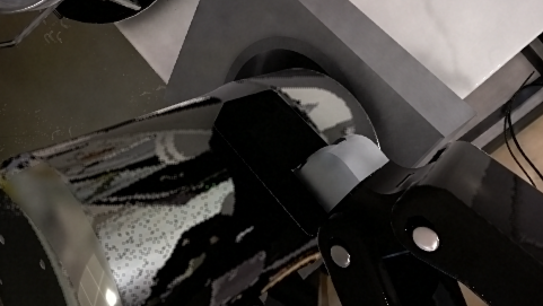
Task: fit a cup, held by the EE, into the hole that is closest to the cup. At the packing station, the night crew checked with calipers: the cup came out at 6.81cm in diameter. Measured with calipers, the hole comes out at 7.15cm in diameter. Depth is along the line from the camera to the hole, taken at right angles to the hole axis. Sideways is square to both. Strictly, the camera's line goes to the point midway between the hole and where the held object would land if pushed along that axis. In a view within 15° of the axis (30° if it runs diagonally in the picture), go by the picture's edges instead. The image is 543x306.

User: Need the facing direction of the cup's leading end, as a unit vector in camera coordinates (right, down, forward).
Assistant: [0.59, -0.20, 0.78]
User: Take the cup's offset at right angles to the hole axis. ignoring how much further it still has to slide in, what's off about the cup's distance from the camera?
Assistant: it's too close
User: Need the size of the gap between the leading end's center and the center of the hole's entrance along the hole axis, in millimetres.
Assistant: 5.8 mm
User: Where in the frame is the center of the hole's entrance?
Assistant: (283, 132)
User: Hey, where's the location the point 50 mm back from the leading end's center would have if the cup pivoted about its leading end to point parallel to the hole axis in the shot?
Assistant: (204, 198)
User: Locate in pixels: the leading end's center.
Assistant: (304, 152)
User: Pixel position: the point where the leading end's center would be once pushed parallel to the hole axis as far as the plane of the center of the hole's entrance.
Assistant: (313, 148)
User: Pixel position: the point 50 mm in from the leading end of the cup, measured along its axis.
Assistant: (206, 201)
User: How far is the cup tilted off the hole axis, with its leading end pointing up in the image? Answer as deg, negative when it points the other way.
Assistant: +1
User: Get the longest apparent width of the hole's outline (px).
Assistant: 167 px
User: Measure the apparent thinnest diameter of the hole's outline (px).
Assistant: 122 px
